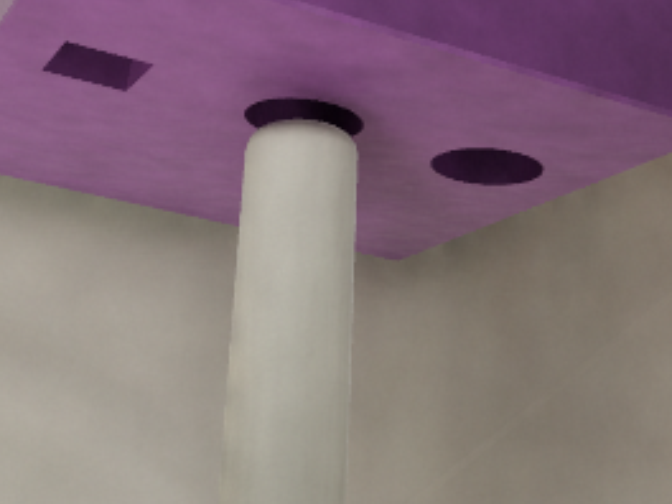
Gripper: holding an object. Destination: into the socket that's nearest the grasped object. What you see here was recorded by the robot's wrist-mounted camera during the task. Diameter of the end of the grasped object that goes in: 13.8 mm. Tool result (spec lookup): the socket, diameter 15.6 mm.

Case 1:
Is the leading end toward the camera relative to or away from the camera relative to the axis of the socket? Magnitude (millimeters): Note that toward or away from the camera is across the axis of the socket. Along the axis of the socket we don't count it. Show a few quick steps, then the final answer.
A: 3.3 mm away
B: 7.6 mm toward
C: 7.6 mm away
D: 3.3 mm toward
Leading end at (302, 132), socket at (303, 120)
Gap along the axis ≈ 4.3 mm
Pushed straight in, it lands at (306, 99)
Its miss has a component of 21.0 px toward the camera
Scale that way ≈ 2.77 px/mm
Offset = 21.0 / 2.77 = 7.6 mm
Answer: B

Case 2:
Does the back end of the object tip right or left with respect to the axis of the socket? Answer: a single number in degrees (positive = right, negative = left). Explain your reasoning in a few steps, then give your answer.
Leading end at (302, 132)
30 mm back along its center line: (288, 388)
If it were straight, that would be at (274, 388)
The difference has a component of 14.1 px right
At about 8.94 px/mm, that's 14.1 / 8.94 = 1.6 mm
Its back end leans asin(1.6 / 30) = 3° that way, so its leading end points left
Answer: 3

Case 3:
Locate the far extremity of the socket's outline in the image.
(301, 140)
